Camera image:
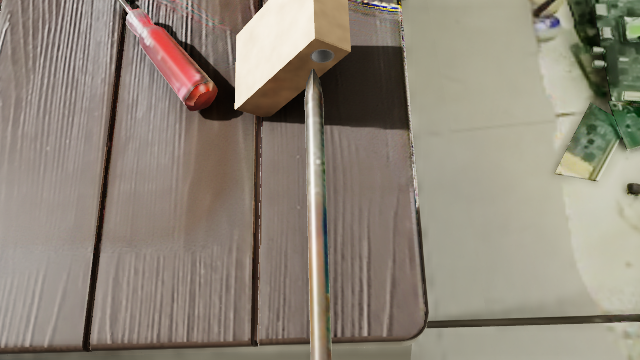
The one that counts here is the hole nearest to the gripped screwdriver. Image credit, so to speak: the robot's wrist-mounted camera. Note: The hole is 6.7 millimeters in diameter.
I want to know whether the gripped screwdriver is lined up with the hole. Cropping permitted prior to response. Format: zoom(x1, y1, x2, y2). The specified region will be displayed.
zoom(250, 30, 380, 160)
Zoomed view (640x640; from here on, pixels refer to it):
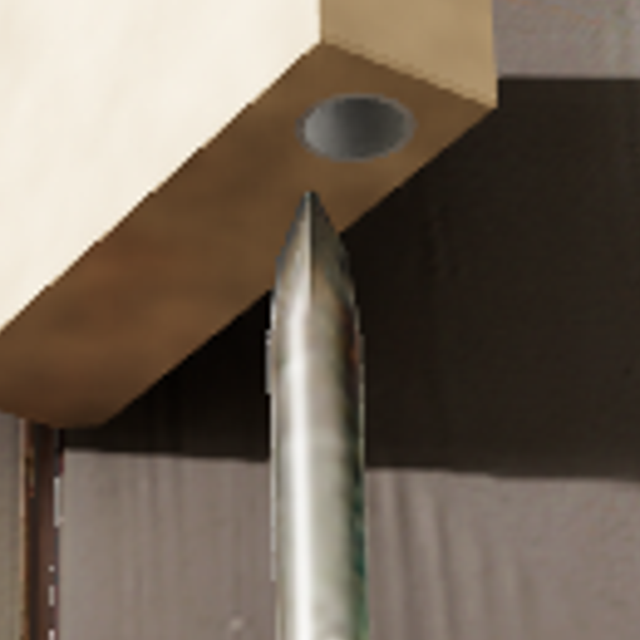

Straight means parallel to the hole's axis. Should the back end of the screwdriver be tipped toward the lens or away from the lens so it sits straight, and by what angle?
Toward the lens, 5°

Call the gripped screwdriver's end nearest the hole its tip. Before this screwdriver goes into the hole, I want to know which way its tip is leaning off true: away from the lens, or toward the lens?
Toward the lens

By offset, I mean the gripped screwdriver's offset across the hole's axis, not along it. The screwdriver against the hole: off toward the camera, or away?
toward the camera

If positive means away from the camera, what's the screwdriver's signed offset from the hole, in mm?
-1.7 mm
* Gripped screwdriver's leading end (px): [310, 193]
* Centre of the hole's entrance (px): [355, 128]
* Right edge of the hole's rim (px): [407, 126]
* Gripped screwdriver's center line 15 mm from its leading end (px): [317, 411]
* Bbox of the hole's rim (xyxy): [303, 98, 407, 158]
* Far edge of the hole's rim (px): [356, 158]
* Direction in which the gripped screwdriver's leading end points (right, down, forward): [-0.03, -0.95, 0.30]

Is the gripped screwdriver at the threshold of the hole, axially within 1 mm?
No
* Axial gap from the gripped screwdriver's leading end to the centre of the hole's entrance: 5.9 mm
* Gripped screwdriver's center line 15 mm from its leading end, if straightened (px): [317, 402]
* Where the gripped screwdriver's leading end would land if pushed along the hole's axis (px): [307, 115]
